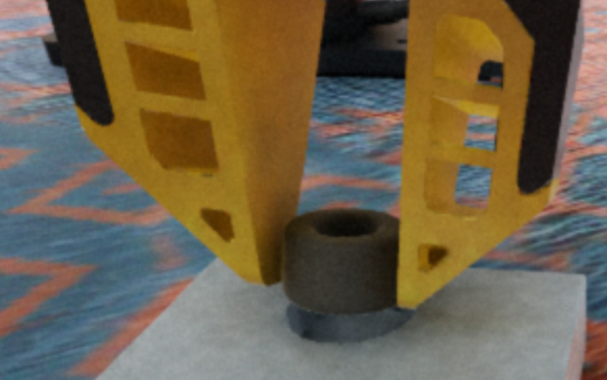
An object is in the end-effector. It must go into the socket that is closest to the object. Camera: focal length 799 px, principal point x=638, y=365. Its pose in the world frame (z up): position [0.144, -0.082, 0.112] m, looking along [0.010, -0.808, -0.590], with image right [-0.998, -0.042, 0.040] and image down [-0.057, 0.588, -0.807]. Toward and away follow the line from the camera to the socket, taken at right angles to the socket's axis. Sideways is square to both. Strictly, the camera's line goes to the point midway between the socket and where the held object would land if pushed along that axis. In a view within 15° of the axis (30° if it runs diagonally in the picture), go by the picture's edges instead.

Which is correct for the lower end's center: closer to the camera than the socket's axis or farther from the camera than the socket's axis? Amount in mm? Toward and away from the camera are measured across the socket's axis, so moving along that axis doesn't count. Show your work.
Lower end at x=351, y=290, socket at x=352, y=307
Gap along the axis ≈ 3.8 mm
Pushed straight in, it lands at x=354, y=306
Its miss has a component of 0.3 px farther from the camera
Scale that way ≈ 2.51 px/mm
Offset = 0.3 / 2.51 = 0.1 mm
Answer: Farther, 0.1 mm

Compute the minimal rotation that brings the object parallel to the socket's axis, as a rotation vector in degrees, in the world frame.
[-8, 3, 0]

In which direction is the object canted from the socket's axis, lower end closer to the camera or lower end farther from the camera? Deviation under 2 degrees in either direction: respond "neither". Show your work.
Lower end at x=351, y=290
10 mm back along its center line: x=347, y=244
If it were straight, that would be at x=342, y=246
The difference has a component of 2.3 px farther from the camera
At about 2.34 px/mm, that's 2.3 / 2.34 = 1.0 mm
Its top leans asin(1.0 / 10) = 6° that way, so its lower end points closer to the camera
Answer: Closer

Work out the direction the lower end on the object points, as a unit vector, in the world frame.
[0.05, 0.13, -0.99]

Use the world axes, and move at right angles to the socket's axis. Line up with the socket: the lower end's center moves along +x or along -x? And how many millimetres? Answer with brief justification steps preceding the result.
Move right ≈ -0.3 mm, along [-0.91, -0.40, 0.00]
Move farther from the camera ≈ -0.1 mm, along [0.40, -0.91, 0.00]
x: -0.3 × -0.91 + -0.1 × 0.4 = 0.2 mm
Answer: +x, 0.2 mm

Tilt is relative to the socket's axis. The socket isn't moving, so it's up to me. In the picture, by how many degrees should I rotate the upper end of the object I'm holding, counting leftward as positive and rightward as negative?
6°

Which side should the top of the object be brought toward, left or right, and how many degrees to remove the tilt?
Left, 6°

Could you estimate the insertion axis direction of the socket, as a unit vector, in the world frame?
[0.00, 0.00, -1.00]

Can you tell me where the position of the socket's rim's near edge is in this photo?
x=359, y=341

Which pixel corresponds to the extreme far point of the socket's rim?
x=346, y=276

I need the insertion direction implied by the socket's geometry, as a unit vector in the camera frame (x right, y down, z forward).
[-0.04, 0.81, 0.59]

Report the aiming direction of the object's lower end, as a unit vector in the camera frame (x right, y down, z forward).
[-0.10, 0.87, 0.48]

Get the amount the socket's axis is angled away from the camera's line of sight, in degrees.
59 degrees
